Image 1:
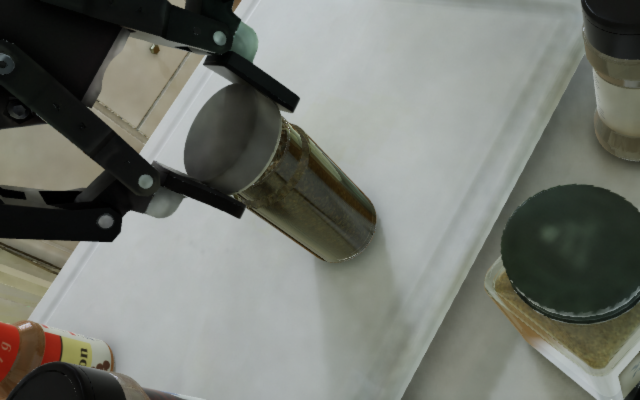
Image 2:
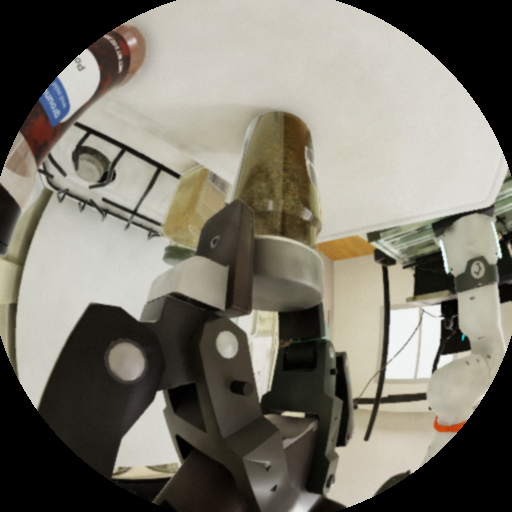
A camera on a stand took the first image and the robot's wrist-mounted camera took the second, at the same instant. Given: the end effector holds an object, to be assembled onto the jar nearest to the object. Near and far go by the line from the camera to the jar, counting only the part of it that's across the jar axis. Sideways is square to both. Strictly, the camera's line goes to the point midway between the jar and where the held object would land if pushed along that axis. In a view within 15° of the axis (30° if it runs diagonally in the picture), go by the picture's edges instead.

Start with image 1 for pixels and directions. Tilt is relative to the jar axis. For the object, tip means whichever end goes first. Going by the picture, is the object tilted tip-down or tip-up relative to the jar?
tip-up

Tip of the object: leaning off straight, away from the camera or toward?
Toward

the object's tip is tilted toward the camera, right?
yes

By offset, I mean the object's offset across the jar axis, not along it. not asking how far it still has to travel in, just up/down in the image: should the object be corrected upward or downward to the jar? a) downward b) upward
b

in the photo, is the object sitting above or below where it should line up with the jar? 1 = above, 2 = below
2

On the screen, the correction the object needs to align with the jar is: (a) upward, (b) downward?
(a) upward
